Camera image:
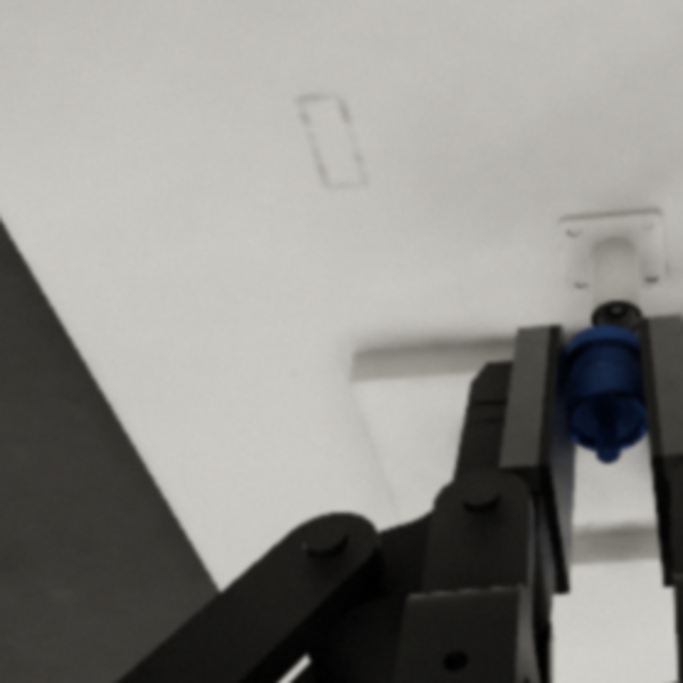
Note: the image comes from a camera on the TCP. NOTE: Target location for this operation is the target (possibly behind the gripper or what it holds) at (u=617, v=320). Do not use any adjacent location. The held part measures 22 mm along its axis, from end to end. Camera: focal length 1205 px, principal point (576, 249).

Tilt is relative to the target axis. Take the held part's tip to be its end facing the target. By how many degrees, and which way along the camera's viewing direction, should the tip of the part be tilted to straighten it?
9° toward the camera
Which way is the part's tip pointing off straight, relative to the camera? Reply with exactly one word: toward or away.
away
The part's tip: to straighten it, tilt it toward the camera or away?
Toward, by 9°.
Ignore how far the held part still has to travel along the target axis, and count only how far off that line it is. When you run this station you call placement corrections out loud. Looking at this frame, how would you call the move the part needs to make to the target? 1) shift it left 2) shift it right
2
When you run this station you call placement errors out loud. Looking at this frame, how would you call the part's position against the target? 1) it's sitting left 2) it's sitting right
1
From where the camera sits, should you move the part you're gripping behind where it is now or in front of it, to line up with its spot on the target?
In front
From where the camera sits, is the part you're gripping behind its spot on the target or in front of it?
Behind
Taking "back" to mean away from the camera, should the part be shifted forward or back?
forward
